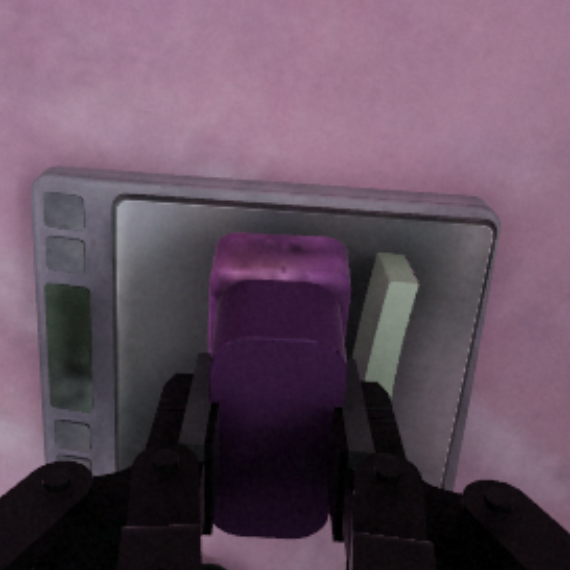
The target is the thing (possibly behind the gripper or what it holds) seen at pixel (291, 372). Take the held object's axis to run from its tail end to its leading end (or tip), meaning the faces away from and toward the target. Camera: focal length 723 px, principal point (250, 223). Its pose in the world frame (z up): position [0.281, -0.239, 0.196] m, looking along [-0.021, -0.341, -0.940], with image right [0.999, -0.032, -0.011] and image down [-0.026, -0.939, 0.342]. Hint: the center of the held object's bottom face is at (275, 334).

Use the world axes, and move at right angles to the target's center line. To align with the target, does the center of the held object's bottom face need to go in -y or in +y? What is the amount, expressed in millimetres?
16.4 mm -y
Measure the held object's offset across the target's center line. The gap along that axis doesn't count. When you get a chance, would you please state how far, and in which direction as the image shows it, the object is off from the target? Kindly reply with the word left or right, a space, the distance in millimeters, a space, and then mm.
left 3.8 mm
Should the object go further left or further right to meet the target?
right
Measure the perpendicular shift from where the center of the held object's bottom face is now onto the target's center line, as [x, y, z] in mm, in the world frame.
[4.5, -16.4, 0.0]
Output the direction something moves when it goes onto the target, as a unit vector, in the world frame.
[0.00, 0.00, -1.00]
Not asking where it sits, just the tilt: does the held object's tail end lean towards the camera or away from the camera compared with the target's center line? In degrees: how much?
9 deg away
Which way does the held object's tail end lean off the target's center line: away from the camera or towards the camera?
away
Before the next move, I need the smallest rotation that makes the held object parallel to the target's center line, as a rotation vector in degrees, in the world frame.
[-9, 2, 0]
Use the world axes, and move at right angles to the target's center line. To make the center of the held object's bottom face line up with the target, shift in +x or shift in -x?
+x
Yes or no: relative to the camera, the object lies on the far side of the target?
No
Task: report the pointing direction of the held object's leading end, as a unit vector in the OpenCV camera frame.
[0.03, -0.49, 0.87]
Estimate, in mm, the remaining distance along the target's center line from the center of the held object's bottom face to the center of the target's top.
7.8 mm
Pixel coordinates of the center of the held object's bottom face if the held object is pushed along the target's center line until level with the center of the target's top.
(274, 320)
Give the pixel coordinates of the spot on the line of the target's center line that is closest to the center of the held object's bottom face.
(293, 387)
